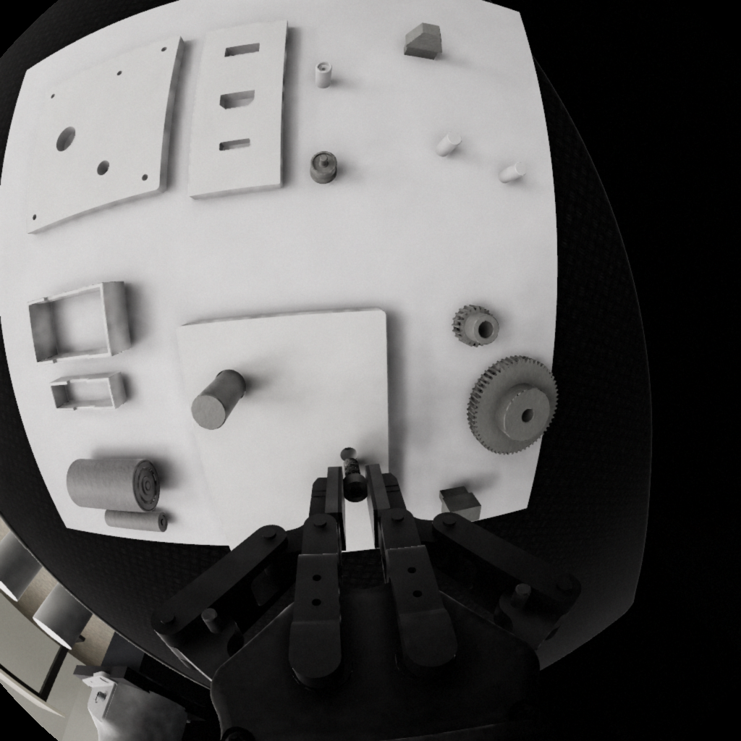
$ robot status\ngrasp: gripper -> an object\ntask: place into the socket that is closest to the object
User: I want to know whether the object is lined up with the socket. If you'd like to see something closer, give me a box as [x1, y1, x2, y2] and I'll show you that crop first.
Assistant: [300, 420, 400, 520]
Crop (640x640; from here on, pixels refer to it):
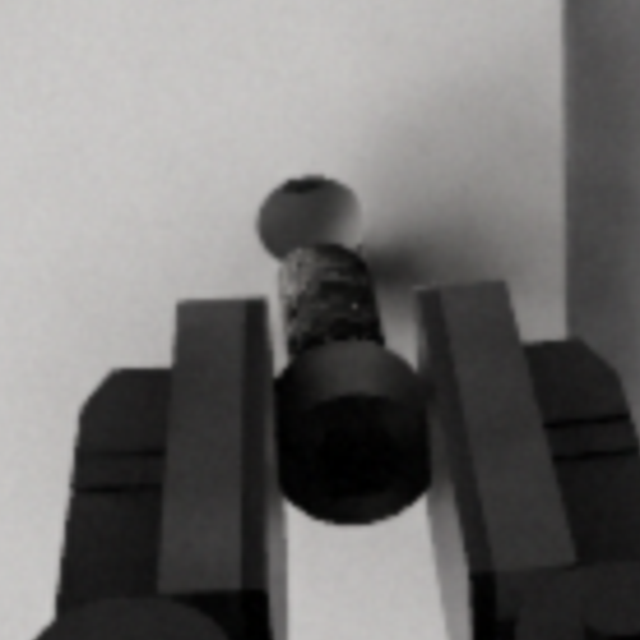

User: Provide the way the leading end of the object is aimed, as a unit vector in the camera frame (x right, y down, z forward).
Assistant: [-0.14, -0.24, 0.96]

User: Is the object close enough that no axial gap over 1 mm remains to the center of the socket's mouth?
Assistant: Yes

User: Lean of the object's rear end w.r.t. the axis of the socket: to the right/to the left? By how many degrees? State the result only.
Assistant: 0.0 degrees

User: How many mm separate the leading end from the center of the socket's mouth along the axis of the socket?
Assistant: 0.4 mm

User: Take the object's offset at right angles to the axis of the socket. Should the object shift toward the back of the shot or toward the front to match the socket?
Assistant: Toward the front

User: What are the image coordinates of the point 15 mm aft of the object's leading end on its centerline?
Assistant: (340, 372)

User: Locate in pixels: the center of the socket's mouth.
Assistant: (311, 223)

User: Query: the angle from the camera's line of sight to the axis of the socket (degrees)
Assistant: 29.8

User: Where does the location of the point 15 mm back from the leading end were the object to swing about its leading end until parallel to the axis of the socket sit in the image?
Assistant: (340, 375)

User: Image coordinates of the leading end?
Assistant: (323, 279)

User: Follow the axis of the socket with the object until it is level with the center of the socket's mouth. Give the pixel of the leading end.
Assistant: (323, 277)

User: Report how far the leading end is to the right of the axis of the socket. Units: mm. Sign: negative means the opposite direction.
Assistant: 0.2

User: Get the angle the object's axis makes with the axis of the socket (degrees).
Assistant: 1.3
